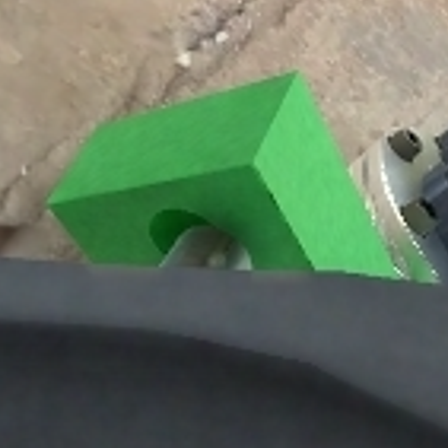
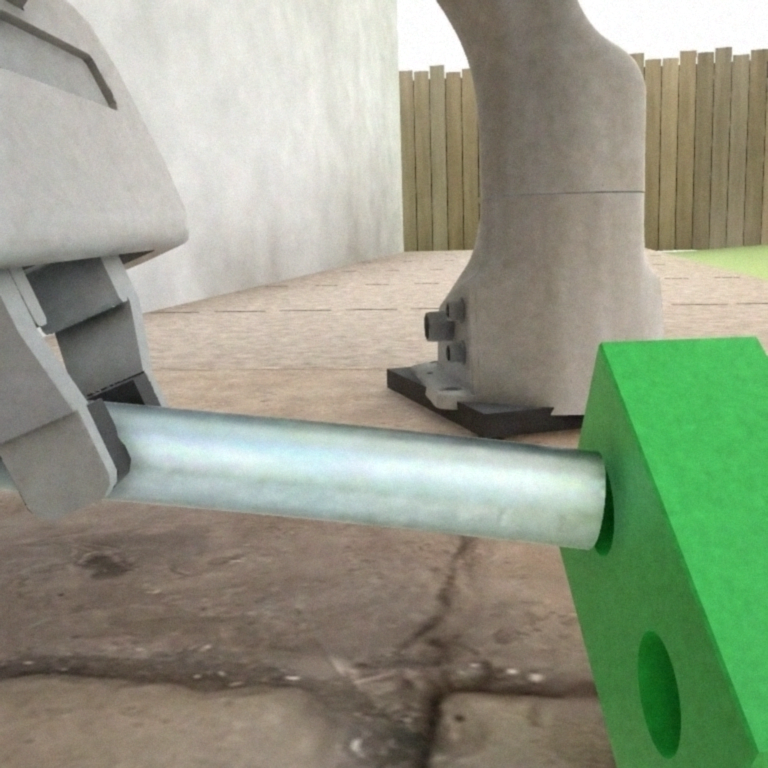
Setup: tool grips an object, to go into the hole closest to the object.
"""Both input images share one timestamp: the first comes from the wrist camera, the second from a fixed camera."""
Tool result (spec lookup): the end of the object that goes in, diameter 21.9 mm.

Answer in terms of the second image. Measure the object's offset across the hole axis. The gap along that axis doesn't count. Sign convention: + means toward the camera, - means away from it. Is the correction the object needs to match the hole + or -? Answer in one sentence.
The correction is -.
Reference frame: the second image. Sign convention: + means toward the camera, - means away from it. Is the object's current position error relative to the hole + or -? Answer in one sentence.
The error is +.
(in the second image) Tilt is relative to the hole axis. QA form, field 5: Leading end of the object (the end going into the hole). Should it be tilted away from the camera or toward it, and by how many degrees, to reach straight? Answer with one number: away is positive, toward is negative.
3°
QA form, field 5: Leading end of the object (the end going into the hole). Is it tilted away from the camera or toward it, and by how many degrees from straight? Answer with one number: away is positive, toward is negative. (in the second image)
-3°
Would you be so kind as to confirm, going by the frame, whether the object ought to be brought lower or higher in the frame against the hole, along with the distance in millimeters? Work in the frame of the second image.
Lower, 1.1 mm
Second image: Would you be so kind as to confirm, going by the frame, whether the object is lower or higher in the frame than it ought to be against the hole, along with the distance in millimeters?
Higher, 1.1 mm
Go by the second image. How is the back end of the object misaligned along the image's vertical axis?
Tilted up
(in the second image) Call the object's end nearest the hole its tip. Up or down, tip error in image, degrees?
Down 8°
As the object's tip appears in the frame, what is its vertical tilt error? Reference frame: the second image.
Tip tilted down
